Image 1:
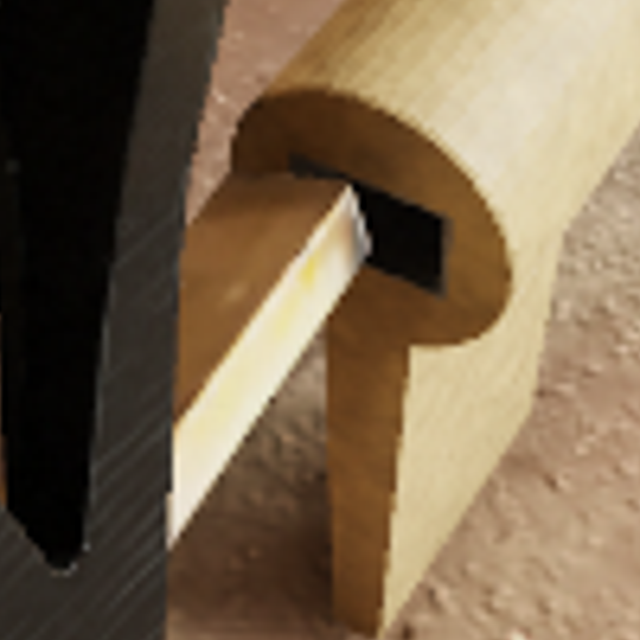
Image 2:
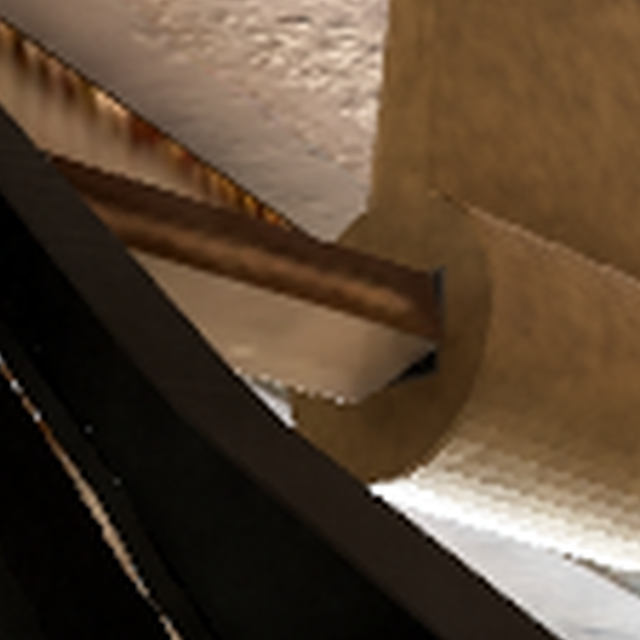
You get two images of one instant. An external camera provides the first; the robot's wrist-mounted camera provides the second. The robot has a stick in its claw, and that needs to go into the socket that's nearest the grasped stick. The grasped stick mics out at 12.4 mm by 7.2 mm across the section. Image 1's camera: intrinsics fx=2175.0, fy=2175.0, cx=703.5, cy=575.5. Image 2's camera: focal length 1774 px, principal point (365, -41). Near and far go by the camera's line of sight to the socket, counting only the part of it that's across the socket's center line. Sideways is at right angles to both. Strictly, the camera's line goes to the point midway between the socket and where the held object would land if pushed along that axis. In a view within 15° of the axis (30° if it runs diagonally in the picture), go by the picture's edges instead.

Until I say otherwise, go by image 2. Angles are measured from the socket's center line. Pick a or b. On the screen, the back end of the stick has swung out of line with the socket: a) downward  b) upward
a

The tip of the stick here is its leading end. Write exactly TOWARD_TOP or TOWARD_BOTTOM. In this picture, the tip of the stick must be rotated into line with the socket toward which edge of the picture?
TOWARD_BOTTOM

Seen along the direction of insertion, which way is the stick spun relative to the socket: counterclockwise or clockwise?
It's spun counterclockwise.

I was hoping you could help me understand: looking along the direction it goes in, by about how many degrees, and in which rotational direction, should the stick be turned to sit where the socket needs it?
19° clockwise

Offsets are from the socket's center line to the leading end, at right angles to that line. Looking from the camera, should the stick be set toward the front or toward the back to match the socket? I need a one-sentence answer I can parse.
It should be set toward the back.

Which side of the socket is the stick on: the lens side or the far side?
the lens side
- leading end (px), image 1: (303, 205)
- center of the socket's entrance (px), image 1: (368, 226)
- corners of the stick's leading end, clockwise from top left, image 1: (228, 166), (355, 175), (377, 243), (253, 233)
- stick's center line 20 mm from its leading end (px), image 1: (198, 356)
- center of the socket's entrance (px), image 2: (384, 334)
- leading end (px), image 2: (397, 341)
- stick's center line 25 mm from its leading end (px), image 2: (168, 274)
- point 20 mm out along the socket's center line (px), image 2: (221, 273)
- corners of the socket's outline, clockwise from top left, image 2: (336, 300), (441, 271), (435, 370), (328, 395)
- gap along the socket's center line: 3 mm
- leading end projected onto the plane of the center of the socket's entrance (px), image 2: (419, 348)
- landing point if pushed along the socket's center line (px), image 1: (318, 186)
